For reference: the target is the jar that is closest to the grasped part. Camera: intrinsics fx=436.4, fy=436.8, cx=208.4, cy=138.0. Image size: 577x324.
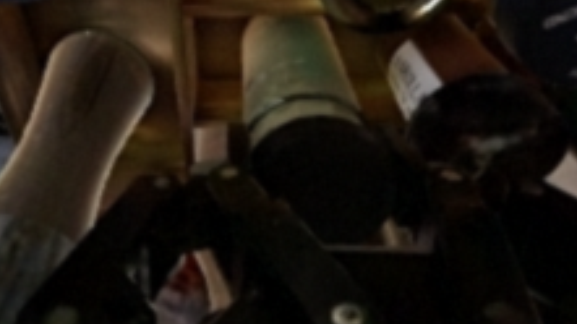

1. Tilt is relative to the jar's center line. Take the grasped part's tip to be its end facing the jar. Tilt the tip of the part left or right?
Right
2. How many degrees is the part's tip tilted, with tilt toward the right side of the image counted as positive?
-5°
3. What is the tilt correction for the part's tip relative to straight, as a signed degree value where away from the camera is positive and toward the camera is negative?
-10°
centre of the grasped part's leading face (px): (313, 179)
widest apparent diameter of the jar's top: 122 px
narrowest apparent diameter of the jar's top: 88 px
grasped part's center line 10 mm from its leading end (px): (319, 196)
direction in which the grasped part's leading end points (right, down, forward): [0.01, -0.46, 0.89]
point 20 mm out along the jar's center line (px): (316, 204)
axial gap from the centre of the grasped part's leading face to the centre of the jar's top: 8 mm
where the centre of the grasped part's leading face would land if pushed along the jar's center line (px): (310, 164)
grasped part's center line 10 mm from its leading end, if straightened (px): (317, 200)
